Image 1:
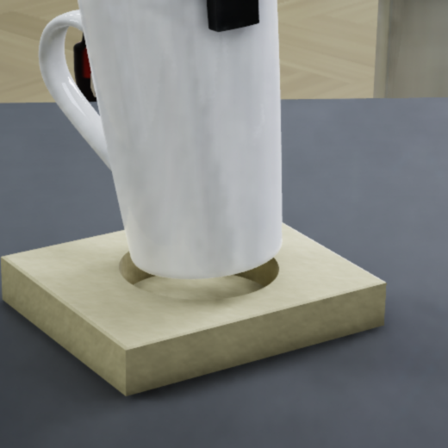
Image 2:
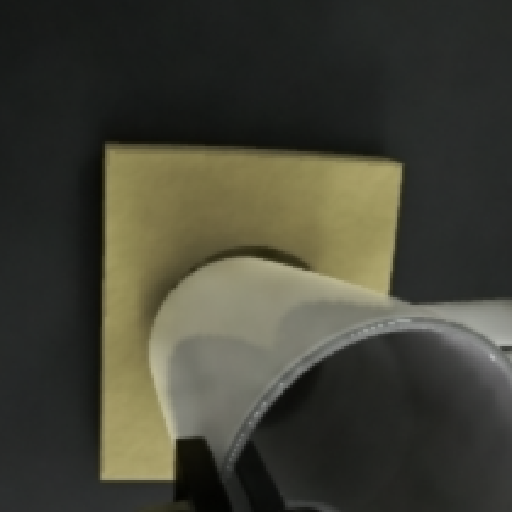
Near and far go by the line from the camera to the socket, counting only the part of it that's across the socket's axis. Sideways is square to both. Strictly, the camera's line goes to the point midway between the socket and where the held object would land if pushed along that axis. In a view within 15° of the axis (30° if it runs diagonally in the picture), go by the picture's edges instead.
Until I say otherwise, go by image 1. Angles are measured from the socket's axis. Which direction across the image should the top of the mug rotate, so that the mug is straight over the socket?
Right

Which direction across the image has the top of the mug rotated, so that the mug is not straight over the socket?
Left

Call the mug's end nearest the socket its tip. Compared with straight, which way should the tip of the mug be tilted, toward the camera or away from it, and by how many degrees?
Away from the camera, 2°

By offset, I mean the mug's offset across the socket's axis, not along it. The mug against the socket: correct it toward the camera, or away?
away

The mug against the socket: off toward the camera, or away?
toward the camera

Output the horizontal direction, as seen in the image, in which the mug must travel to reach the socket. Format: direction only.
left

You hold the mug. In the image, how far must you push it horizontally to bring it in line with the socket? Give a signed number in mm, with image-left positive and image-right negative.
+3.4 mm
